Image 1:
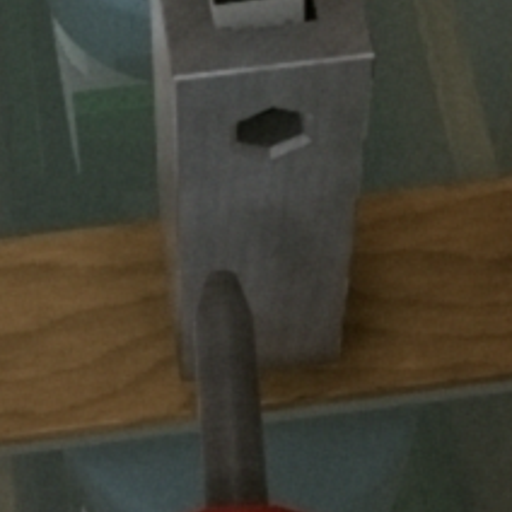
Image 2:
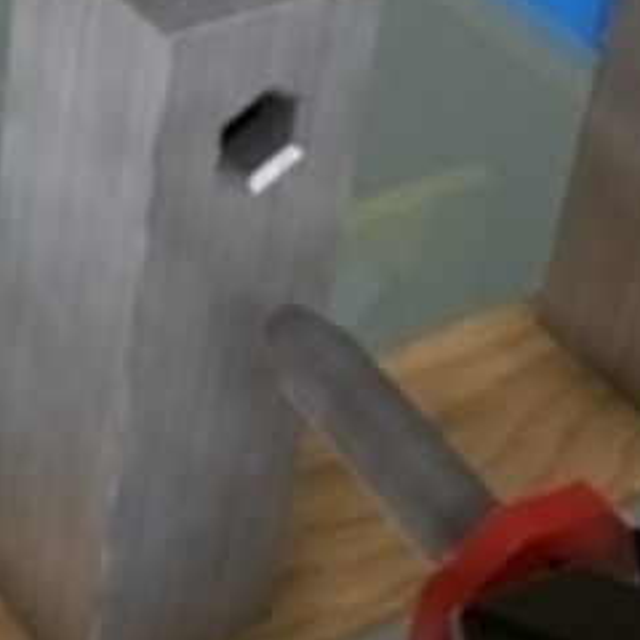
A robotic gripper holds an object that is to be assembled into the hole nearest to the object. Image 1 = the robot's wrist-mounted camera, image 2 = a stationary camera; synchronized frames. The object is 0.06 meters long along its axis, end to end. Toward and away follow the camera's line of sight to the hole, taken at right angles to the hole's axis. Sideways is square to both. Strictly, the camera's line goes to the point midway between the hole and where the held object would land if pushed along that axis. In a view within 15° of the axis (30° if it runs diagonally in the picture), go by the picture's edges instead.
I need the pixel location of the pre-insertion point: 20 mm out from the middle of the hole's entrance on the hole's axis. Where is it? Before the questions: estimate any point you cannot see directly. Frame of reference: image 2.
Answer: [434, 292]

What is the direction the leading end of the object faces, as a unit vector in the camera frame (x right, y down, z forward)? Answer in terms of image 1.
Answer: [-0.05, -0.83, 0.56]

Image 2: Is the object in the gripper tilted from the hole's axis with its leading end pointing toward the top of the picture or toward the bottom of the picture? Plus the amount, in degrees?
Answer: 4 degrees up

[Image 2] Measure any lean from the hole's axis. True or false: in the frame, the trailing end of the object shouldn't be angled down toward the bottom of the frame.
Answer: True

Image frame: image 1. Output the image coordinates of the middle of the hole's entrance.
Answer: [271, 132]

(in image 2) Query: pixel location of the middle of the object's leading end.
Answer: [281, 319]

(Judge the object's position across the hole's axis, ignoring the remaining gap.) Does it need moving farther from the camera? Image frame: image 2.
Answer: Yes.

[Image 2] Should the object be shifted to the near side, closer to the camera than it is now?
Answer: No

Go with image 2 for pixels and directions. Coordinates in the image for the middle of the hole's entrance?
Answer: [262, 140]

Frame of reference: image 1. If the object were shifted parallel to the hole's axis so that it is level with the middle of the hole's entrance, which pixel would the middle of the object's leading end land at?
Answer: [202, 166]

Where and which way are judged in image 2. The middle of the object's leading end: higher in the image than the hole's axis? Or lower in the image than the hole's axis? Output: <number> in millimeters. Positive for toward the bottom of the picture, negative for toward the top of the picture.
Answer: 8.6

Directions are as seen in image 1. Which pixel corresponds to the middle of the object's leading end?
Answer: [220, 275]

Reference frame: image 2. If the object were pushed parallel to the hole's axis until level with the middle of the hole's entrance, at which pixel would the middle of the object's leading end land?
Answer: [176, 219]

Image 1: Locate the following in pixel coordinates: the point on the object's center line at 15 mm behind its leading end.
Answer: [230, 415]

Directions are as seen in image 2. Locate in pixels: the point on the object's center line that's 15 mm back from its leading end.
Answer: [401, 459]

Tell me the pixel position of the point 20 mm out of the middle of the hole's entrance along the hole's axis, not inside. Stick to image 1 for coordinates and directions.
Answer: [304, 307]

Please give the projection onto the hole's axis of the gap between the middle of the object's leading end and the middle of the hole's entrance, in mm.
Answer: 12.9

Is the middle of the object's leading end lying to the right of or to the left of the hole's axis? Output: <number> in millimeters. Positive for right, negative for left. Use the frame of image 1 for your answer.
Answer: -7.6

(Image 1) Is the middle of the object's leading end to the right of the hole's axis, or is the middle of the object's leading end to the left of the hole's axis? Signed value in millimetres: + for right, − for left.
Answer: -7.6

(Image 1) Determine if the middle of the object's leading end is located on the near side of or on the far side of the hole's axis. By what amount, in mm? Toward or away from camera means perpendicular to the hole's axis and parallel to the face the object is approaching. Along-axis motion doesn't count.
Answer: 4.1 mm to the far side

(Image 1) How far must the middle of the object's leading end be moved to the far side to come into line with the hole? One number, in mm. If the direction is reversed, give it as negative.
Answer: -4.1
